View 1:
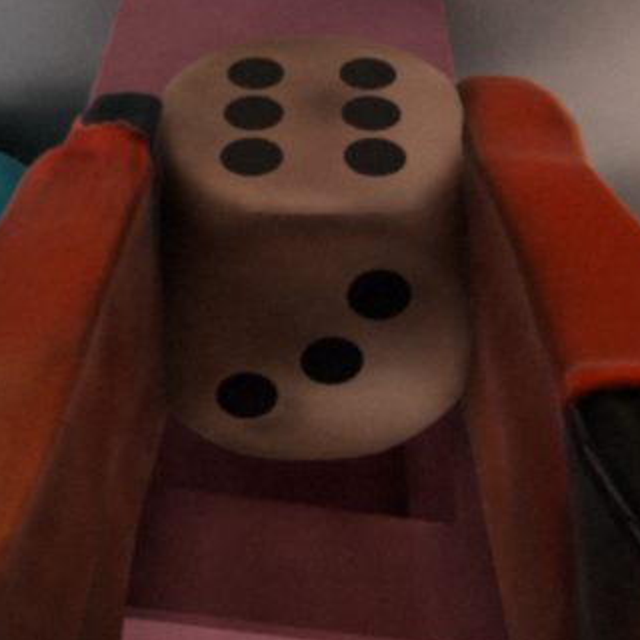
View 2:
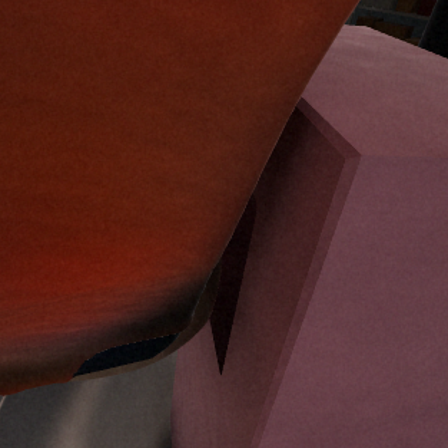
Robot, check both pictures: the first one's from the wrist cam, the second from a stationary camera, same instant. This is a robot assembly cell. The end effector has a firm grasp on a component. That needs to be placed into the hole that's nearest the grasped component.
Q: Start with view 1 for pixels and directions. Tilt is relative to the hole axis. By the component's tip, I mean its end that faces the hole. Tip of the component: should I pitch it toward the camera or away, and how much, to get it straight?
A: Toward, 3.5°
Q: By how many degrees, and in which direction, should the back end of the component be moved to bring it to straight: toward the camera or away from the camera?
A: 3.5°, away from the camera
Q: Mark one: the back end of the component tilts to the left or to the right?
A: left
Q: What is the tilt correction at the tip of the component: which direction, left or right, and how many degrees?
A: Left, 9.1°
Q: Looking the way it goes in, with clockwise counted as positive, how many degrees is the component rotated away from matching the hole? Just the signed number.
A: -1.6
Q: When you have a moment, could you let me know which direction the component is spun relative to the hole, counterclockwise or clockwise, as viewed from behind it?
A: Counterclockwise
